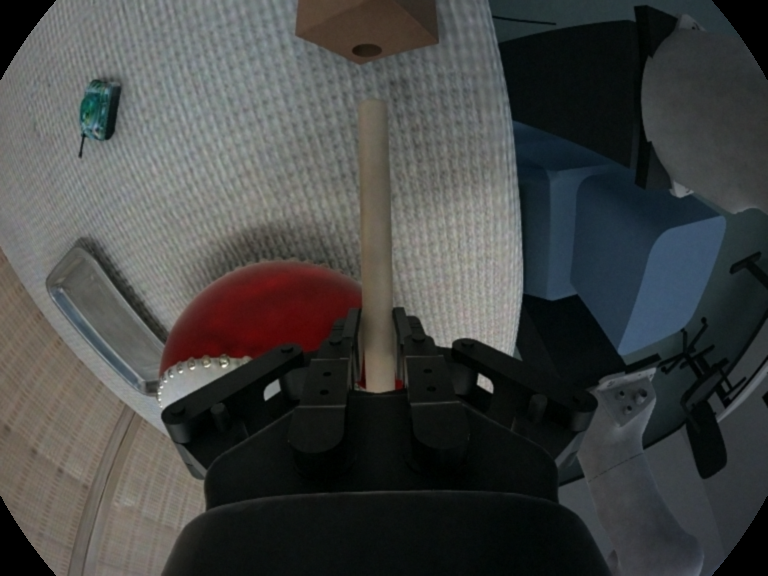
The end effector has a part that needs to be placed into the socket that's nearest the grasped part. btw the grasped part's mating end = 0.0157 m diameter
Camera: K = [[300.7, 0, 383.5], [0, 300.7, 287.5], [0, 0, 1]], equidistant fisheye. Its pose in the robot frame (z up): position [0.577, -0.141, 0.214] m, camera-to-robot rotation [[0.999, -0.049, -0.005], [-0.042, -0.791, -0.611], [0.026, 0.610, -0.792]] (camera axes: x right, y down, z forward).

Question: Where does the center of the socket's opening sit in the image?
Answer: (366, 50)

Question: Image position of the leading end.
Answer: (372, 103)

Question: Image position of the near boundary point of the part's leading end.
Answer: (372, 96)

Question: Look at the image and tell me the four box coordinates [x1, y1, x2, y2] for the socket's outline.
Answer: [351, 43, 382, 57]

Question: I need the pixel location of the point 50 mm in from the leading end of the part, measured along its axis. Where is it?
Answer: (375, 191)

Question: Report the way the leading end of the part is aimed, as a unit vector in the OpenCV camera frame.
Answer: [-0.03, -0.99, -0.12]

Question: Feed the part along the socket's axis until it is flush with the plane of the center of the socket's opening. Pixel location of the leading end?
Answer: (372, 49)

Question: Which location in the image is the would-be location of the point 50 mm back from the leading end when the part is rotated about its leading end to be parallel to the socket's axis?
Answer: (374, 193)

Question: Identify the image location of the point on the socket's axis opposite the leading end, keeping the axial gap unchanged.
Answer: (367, 104)

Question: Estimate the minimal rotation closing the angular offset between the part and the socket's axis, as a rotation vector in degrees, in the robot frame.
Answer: [9, -1, -1]

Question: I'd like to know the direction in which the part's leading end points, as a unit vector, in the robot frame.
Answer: [0.02, 0.86, -0.51]

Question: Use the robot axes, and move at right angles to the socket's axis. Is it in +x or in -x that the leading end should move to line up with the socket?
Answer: -x

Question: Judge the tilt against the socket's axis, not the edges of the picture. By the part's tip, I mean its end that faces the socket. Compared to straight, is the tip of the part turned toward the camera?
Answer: No

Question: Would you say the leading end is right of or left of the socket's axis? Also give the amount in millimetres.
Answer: right, 2.8 mm

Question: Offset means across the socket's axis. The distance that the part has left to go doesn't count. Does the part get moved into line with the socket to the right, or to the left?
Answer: left
